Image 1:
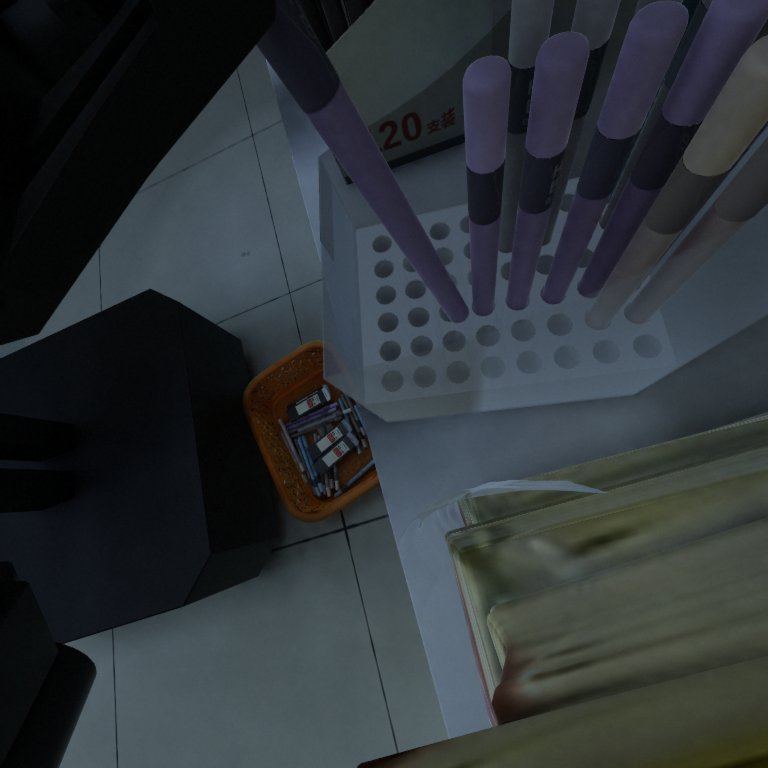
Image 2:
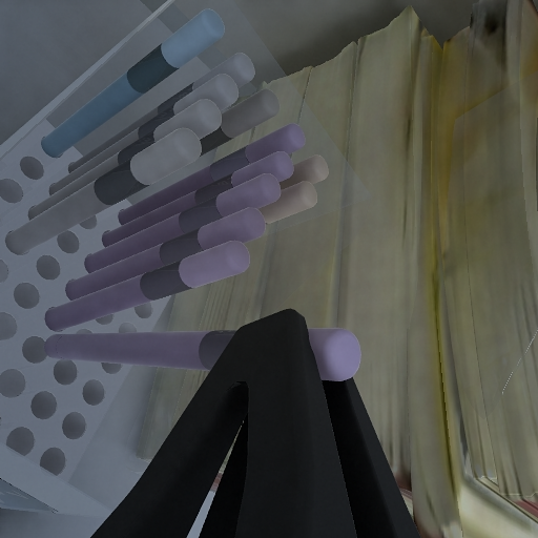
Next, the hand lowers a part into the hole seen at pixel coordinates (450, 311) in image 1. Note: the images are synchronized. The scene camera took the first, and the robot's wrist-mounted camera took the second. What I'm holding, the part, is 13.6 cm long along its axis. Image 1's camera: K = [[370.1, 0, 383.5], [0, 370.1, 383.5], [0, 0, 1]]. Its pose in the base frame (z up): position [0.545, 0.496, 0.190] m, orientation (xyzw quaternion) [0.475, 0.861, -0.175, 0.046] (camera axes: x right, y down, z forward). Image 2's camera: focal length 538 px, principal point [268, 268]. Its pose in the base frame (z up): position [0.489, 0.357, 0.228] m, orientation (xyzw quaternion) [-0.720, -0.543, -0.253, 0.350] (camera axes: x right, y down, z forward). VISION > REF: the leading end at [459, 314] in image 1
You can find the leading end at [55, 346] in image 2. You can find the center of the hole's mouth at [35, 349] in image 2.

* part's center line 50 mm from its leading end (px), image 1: [415, 244]
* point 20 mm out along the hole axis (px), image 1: [446, 287]
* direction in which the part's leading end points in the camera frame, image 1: [0.44, 0.25, 0.86]
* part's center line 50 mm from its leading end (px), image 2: [117, 348]
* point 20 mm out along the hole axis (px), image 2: [64, 341]
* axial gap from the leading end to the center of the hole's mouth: 0.33 cm
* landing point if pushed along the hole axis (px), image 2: [50, 347]
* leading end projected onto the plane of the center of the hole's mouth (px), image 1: [459, 318]

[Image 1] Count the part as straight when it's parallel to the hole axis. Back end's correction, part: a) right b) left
a

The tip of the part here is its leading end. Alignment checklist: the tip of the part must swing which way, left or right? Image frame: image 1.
left

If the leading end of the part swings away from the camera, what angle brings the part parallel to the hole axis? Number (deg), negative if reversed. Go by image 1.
2

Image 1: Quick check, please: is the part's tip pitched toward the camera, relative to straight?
Yes

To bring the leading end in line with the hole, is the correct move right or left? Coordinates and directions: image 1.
left

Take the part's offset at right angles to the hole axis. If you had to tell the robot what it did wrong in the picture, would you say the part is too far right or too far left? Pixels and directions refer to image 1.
I'd say it's too far right.

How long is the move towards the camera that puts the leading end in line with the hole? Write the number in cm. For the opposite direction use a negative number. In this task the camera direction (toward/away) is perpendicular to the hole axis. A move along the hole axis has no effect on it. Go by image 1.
-0.40

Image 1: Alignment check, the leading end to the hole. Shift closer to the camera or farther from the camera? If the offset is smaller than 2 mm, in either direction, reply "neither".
farther

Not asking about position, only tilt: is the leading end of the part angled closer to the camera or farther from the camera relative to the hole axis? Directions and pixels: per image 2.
farther

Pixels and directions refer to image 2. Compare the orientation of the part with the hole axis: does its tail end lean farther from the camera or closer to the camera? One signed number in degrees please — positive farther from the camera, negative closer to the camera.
-10
